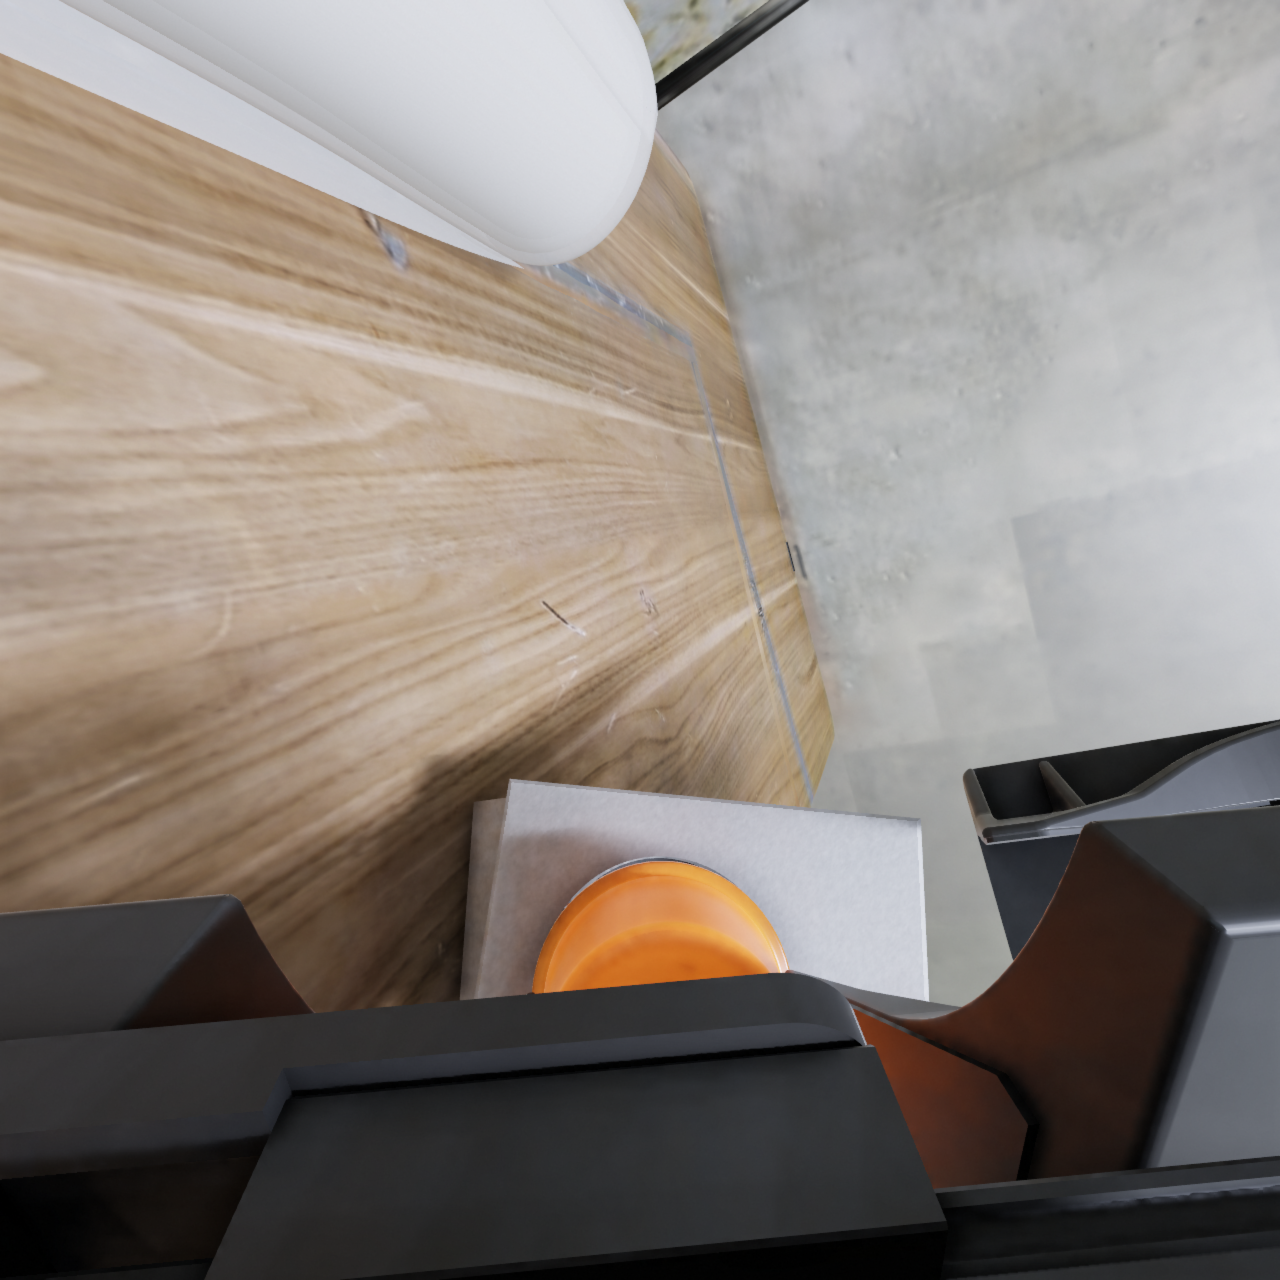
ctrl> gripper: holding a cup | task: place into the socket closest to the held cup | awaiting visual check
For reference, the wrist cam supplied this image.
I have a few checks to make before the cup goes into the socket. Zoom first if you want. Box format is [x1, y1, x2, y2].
[460, 710, 1000, 1250]
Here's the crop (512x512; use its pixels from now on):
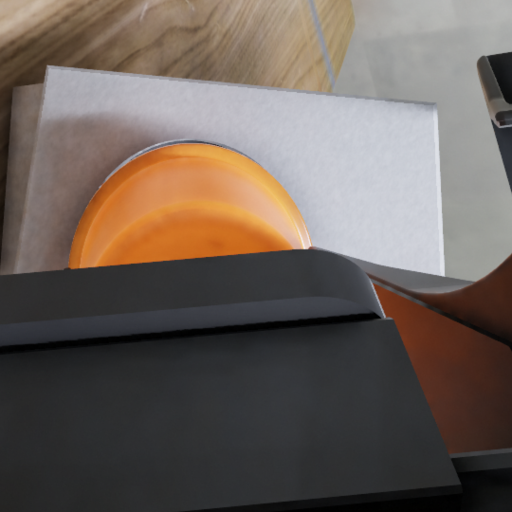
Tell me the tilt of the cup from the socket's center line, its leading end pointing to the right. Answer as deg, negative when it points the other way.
-1
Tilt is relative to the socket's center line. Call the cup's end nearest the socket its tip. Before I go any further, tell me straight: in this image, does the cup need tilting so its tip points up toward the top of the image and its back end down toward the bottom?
No
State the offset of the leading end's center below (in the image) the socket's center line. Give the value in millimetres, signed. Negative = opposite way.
-0.3
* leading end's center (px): (192, 271)
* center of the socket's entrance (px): (190, 262)
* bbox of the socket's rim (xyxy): [74, 138, 308, 402]
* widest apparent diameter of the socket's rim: 264 px
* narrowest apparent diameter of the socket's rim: 234 px
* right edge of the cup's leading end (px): (314, 270)
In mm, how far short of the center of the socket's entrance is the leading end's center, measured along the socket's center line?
Can't tell exactly from nearly end-on: probably 3 to 24 mm. A look from the side would help.
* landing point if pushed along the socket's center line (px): (190, 260)
